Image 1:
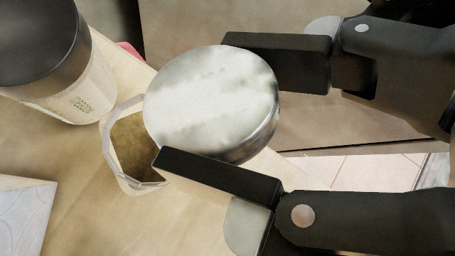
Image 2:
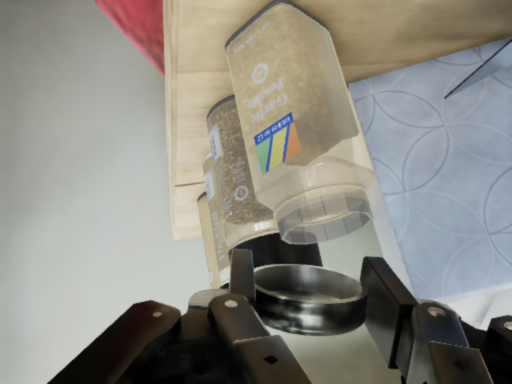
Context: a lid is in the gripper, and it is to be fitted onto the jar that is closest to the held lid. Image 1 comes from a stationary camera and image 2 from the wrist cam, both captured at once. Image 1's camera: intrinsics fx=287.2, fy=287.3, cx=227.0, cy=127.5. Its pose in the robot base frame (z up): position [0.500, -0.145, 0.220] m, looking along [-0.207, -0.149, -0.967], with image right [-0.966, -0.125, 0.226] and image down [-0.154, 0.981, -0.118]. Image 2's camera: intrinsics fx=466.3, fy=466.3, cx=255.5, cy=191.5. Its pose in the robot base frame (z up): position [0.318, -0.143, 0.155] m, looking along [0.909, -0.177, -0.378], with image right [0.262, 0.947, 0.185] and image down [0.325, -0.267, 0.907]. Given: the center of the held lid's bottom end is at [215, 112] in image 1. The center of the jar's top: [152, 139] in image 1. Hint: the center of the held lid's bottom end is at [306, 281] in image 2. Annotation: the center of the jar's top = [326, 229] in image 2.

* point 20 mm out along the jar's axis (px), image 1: [151, 134]
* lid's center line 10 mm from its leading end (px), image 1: [208, 94]
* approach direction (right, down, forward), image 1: [-0.23, 0.12, 0.97]
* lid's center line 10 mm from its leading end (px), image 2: [303, 307]
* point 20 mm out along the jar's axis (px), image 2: [339, 276]
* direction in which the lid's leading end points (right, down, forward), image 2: [0.08, -0.99, -0.12]
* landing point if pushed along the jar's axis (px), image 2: [293, 222]
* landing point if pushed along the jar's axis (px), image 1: [205, 121]
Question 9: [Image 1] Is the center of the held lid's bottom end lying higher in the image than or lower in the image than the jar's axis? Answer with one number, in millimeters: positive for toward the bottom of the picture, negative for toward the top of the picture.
-7.8
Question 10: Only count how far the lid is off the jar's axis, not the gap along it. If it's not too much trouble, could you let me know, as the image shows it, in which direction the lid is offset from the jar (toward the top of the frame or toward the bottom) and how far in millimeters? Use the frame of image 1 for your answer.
Toward the top of the frame, 7.8 mm
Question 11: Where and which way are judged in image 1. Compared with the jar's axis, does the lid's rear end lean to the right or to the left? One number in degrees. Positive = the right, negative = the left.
-21.2
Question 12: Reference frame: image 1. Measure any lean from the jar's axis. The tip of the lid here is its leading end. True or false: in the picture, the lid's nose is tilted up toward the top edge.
False
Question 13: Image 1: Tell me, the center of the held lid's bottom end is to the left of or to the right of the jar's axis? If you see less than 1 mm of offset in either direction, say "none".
right
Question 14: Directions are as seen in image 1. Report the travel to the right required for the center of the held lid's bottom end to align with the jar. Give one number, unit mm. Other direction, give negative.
-21.1
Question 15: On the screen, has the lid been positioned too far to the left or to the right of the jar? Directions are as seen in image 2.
It has been positioned too far to the left.
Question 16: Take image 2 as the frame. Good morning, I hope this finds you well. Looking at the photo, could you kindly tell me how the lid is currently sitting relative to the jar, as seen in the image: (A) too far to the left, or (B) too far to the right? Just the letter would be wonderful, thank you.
A
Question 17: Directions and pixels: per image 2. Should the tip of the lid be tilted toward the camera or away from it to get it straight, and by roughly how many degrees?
Away from the camera, 27.7°
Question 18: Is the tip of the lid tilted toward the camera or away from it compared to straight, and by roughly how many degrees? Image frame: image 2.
Toward the camera, 27.7°
